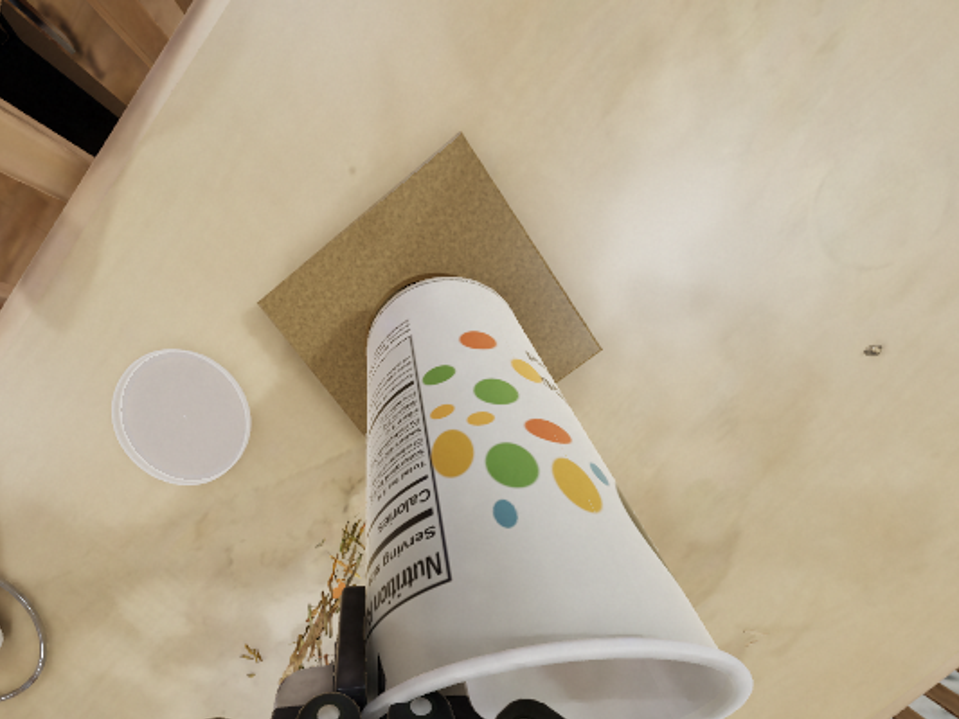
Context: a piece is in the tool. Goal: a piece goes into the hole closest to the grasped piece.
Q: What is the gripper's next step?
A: Tilt the piece's rear end 3° left and 28° up in the image, pivoting on its leading end. Then slide it straight in.
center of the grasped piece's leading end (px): (443, 353)
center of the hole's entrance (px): (436, 350)
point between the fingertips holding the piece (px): (370, 617)
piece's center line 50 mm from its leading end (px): (457, 408)
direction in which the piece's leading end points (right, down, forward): [-0.05, -0.65, 0.76]

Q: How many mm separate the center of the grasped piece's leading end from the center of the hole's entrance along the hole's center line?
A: Unclear from nearly end-on: roughly 16 to 43 mm. A look from the side would settle it.
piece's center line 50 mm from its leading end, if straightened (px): (455, 356)
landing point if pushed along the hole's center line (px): (438, 351)
